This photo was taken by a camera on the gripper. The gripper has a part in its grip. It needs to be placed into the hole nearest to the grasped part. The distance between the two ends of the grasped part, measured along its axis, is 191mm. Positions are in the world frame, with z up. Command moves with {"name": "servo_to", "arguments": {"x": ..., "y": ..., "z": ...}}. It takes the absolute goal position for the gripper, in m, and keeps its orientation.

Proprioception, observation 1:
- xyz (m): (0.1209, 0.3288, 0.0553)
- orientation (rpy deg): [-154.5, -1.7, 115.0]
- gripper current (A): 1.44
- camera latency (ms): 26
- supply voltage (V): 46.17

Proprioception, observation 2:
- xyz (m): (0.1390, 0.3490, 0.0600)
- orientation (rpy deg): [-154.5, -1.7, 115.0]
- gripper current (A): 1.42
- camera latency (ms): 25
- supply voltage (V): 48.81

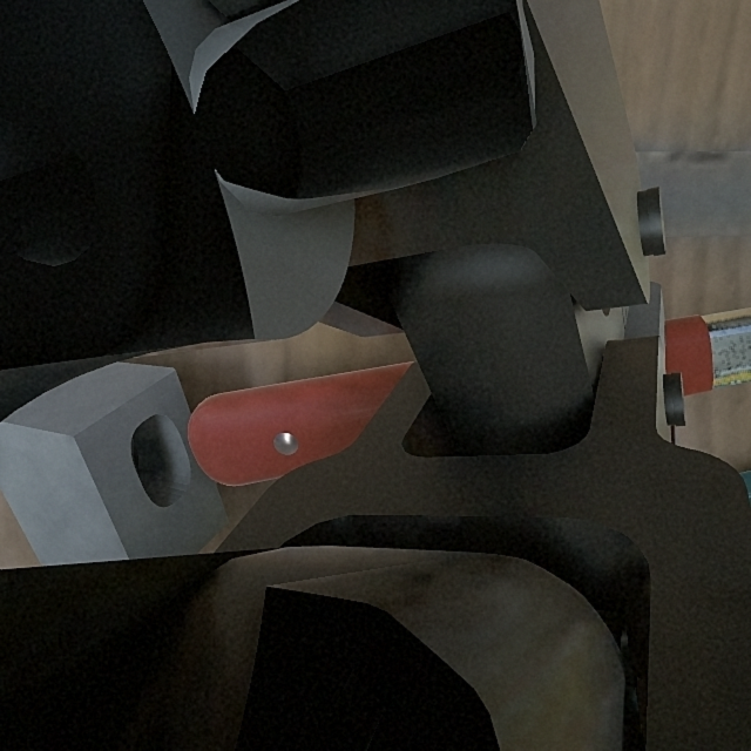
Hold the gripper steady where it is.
{"name": "servo_to", "arguments": {"x": 0.1390, "y": 0.3490, "z": 0.0600}}
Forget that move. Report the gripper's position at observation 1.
(0.1209, 0.3288, 0.0553)
